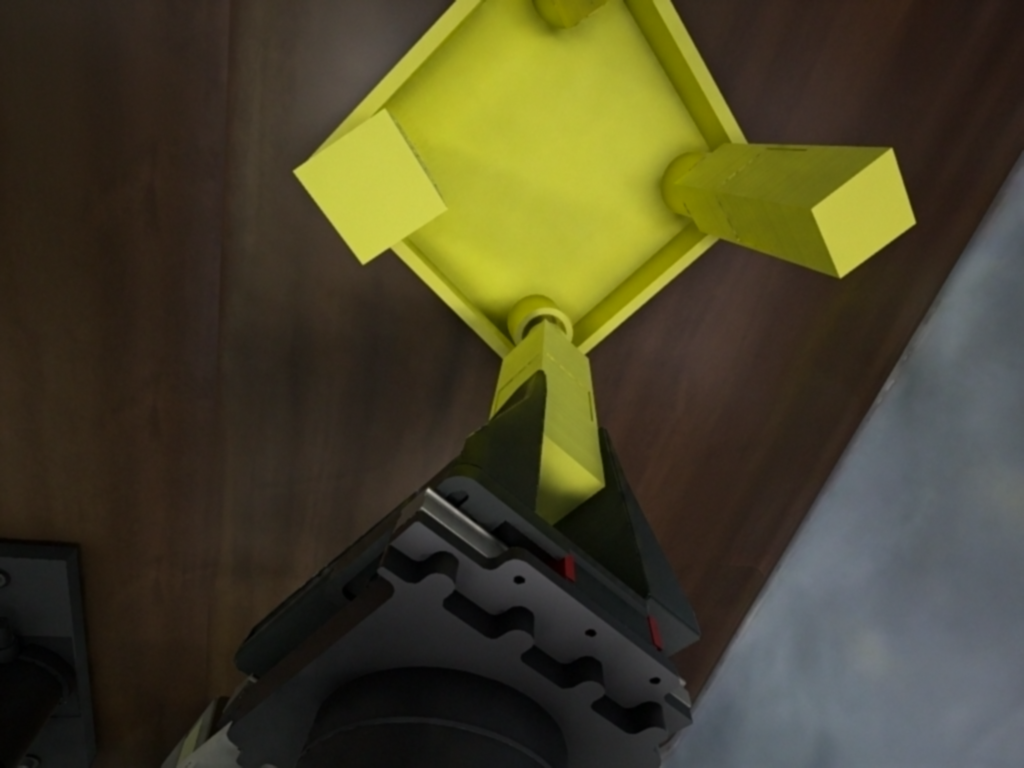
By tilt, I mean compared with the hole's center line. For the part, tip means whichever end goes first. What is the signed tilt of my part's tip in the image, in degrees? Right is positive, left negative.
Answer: 15°
